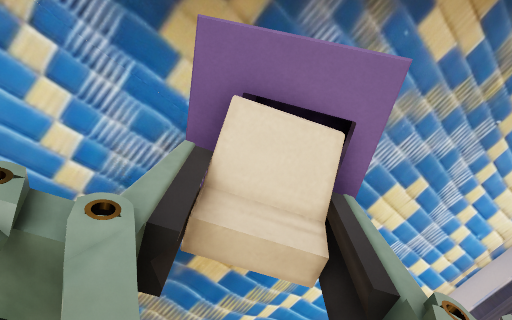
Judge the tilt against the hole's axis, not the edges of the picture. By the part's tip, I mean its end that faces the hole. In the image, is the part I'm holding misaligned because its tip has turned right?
No
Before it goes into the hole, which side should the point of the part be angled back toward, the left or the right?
It should be angled back toward the right.
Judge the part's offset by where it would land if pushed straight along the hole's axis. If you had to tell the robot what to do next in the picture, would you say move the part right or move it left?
I'd say move it right.
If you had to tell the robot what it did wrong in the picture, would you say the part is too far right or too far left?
I'd say it's too far left.
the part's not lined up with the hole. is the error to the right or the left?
to the left
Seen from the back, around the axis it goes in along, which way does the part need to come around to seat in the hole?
Counterclockwise
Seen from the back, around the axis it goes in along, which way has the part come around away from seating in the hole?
Clockwise
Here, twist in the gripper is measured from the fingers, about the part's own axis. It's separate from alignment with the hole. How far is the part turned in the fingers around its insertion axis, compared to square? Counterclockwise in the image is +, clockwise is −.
2°
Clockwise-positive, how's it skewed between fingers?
-2°
